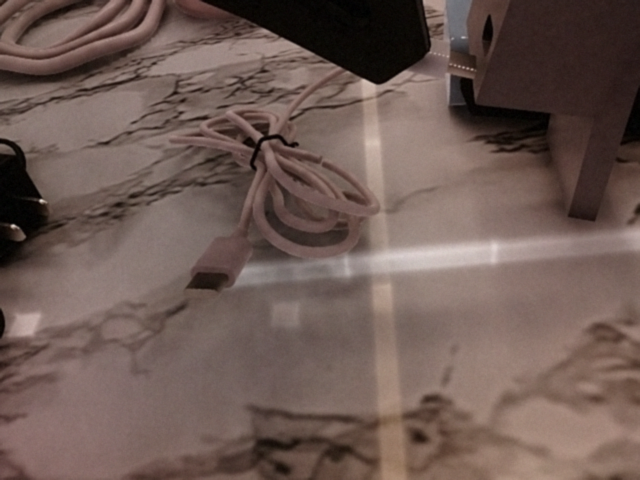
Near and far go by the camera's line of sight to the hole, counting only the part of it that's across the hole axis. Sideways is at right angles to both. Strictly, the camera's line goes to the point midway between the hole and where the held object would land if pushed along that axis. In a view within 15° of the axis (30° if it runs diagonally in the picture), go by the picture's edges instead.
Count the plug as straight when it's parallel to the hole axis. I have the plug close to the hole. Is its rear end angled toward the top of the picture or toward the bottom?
Top

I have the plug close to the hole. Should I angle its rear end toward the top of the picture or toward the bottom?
Bottom

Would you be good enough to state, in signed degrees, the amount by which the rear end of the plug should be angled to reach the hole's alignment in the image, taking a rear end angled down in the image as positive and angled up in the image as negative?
+6°

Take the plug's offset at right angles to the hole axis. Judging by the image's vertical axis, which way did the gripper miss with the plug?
Down

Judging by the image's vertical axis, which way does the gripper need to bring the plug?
Up
